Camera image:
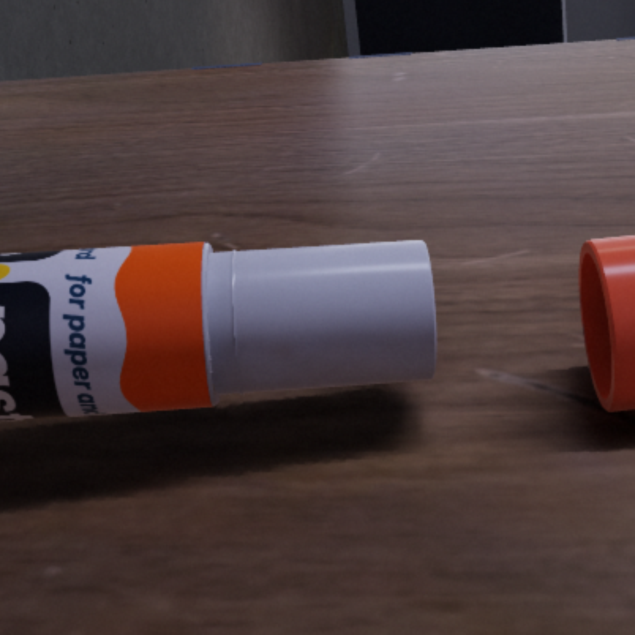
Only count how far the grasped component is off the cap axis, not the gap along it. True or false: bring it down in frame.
True

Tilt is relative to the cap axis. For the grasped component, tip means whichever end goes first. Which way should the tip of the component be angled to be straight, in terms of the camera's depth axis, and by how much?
Toward the camera, 5°

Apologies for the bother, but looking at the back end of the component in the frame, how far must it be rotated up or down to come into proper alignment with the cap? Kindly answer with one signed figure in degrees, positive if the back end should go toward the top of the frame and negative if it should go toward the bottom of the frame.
-2°

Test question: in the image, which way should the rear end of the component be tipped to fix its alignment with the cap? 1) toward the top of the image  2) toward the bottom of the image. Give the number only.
2

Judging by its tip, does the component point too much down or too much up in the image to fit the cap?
down
